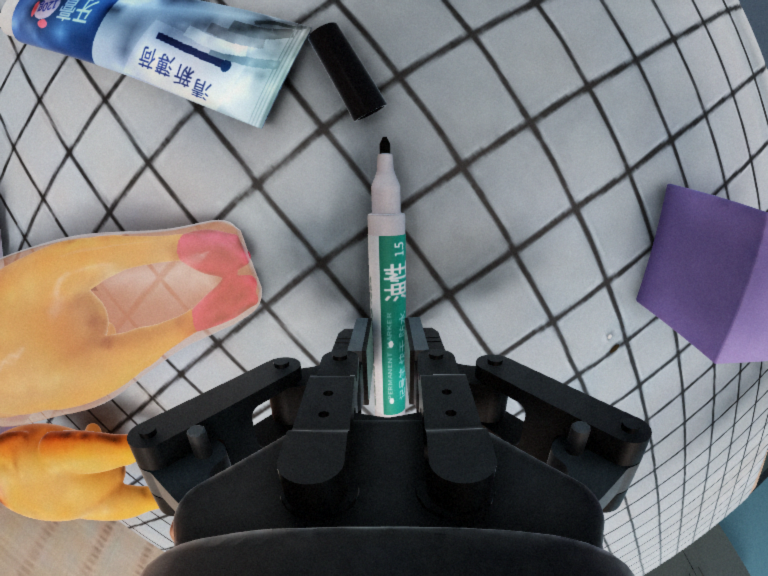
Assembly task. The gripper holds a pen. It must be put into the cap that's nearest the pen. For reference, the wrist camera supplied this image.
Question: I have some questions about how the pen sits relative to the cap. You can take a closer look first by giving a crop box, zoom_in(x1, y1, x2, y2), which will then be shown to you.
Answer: zoom_in(320, 80, 460, 220)
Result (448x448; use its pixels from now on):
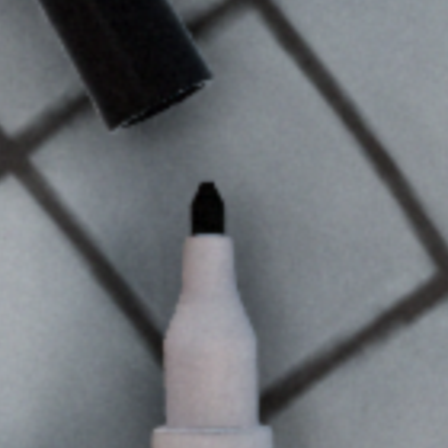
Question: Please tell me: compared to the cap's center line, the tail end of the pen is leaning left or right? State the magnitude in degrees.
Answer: Left, 27 deg
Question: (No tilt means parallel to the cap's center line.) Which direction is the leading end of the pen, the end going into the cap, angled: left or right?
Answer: right
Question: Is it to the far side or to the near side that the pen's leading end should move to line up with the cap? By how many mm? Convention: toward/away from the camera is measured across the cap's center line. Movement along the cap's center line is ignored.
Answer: Unclear from this view: probably between 6 mm to the near side and 13 mm to the far side. A closer look or another angle would help.
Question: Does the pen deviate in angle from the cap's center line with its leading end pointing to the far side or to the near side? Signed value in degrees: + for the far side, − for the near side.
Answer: 9
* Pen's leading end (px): (206, 182)
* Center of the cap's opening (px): (163, 106)
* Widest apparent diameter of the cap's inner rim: 95 px
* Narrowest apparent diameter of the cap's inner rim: 8 px
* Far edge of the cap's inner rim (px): (165, 109)
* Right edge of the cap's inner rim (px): (205, 84)
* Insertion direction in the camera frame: [-0.47, -0.81, -0.34]
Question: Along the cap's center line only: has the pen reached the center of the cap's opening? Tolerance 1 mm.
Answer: No
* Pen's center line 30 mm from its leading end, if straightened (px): (317, 387)
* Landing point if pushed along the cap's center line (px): (163, 105)
